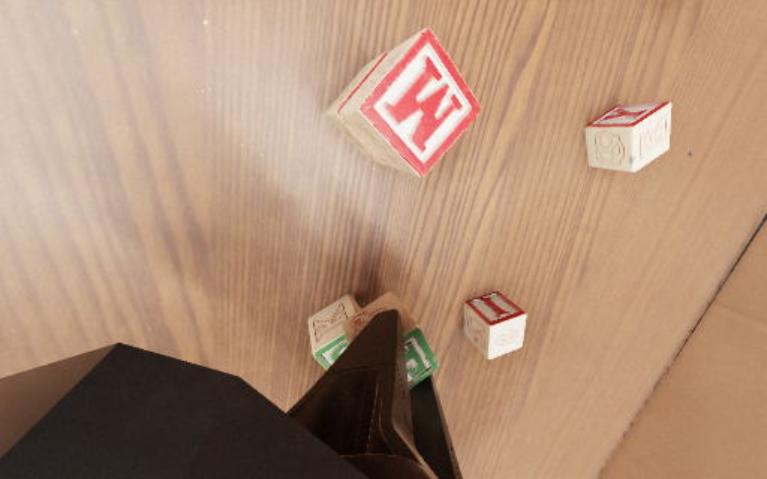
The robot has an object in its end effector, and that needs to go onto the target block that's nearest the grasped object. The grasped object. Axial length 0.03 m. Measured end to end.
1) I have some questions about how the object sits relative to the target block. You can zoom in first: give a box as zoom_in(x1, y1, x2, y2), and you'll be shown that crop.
zoom_in(250, 200, 500, 450)
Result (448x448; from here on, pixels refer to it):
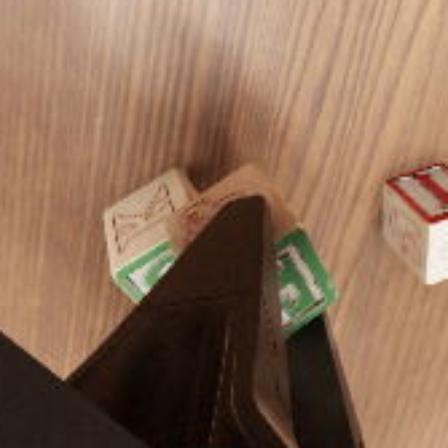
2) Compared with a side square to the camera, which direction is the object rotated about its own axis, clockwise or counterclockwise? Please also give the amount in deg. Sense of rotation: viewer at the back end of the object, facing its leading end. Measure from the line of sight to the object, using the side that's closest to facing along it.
Counterclockwise, 2 deg
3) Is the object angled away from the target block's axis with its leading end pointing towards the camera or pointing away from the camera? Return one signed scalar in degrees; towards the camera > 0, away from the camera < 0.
-1
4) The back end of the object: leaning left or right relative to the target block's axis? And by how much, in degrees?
Right, 3 deg
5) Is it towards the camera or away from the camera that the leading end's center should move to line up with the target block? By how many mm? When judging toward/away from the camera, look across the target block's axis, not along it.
Away, 13.3 mm
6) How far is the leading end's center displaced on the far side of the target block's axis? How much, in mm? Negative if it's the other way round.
-13.3
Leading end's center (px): (229, 223)
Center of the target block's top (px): (179, 277)
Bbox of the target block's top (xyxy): [108, 218, 243, 332]
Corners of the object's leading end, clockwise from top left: (160, 220), (251, 159), (289, 227), (208, 284)
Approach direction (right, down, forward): [-0.32, -0.36, 0.87]
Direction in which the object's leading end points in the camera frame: [-0.36, -0.33, 0.87]
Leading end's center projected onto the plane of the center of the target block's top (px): (226, 219)
